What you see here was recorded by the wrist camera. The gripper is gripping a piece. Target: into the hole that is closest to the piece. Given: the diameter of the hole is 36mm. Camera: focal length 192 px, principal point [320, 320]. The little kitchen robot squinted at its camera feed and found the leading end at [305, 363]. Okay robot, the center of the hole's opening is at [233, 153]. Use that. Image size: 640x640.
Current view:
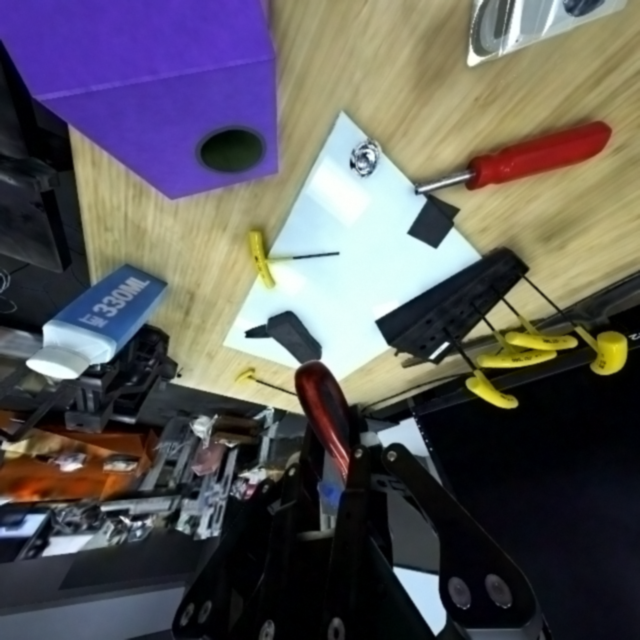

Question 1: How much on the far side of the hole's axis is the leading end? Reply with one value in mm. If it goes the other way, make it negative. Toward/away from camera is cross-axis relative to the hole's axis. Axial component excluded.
0
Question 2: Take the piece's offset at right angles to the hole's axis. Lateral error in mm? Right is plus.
-3 mm
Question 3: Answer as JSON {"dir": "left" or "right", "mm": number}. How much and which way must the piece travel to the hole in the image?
{"dir": "right", "mm": 3}
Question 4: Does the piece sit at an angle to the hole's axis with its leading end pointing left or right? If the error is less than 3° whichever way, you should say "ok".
Left
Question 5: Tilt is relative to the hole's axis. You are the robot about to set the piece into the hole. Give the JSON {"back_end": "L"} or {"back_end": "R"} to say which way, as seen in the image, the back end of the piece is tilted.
{"back_end": "R"}
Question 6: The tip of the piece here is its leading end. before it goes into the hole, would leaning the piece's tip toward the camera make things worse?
no
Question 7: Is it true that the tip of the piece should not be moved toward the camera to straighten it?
No
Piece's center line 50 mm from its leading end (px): [332, 420]
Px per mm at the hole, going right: 1.7
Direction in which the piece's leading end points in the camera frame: [-0.42, -0.91, -0.08]
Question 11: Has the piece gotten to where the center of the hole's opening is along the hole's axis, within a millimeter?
No
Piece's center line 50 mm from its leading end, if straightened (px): [325, 416]
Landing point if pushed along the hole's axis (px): [228, 154]
